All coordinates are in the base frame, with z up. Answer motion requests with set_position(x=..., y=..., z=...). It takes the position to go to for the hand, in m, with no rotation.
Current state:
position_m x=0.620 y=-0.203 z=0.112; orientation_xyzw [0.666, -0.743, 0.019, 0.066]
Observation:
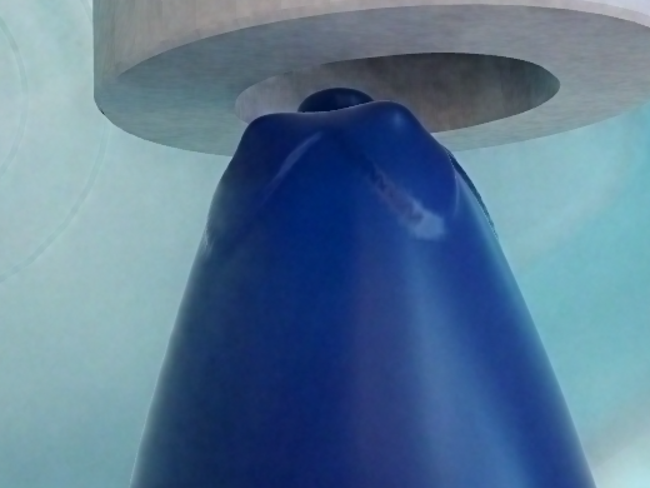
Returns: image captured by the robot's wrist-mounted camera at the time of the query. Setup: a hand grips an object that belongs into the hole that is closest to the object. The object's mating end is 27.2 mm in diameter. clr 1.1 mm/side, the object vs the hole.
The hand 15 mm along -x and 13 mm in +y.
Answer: set_position(x=0.605, y=-0.190, z=0.112)
